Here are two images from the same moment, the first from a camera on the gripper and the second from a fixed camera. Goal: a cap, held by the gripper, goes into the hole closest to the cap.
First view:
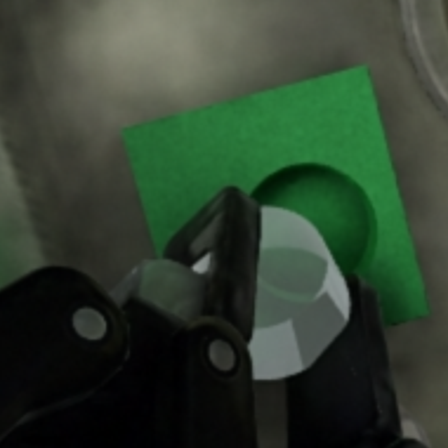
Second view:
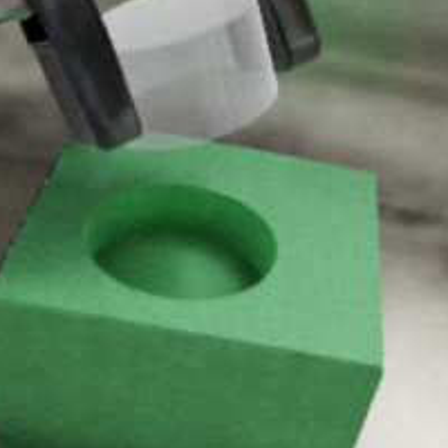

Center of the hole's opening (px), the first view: (308, 233)
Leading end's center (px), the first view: (259, 270)
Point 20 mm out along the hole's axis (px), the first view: (318, 244)
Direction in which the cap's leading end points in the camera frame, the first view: [-0.21, -0.41, 0.89]
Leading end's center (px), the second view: (193, 105)
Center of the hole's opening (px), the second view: (181, 236)
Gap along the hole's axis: 0.019 m
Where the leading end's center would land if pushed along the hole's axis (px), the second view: (180, 194)
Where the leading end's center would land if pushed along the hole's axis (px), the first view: (257, 257)

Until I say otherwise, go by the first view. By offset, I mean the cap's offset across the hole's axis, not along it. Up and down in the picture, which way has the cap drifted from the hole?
Down

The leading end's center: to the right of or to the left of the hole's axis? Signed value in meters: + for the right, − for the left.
-0.012

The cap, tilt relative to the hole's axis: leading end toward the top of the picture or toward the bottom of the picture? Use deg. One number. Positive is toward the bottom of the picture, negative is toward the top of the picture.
-21

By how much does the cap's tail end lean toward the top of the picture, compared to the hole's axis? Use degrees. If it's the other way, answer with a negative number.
-21

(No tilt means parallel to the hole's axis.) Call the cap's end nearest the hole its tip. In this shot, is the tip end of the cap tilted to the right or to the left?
It's tilted to the left.

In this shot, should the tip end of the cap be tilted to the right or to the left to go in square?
It should be tilted to the right.
